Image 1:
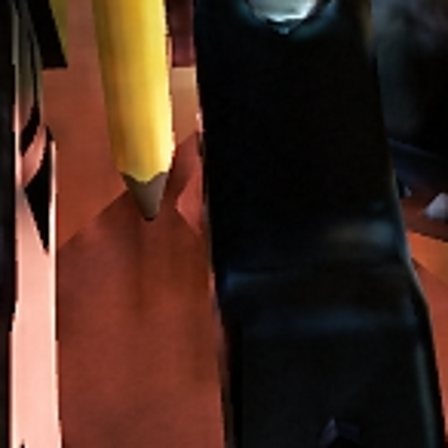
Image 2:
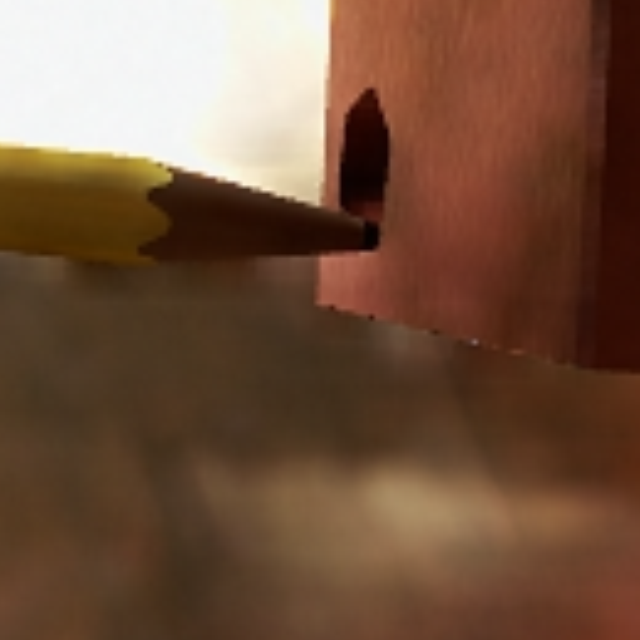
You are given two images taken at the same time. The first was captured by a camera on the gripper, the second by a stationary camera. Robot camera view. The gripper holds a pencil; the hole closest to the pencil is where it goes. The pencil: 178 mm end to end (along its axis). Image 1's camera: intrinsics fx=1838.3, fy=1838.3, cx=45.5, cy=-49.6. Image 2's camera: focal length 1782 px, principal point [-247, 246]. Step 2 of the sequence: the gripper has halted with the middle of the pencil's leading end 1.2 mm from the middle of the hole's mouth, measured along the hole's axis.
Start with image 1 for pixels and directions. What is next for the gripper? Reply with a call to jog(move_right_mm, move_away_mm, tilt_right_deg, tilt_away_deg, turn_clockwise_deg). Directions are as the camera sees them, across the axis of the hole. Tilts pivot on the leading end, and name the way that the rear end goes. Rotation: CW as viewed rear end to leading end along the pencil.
jog(9.6, 1.9, -1, 5, 0)
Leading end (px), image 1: [149, 216]
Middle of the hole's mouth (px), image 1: [223, 201]
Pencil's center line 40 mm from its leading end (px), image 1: [131, 45]
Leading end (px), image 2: [381, 237]
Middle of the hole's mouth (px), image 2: [362, 168]
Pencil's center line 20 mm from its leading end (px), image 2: [90, 206]
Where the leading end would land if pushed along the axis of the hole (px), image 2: [399, 238]
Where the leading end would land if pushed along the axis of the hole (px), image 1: [150, 221]
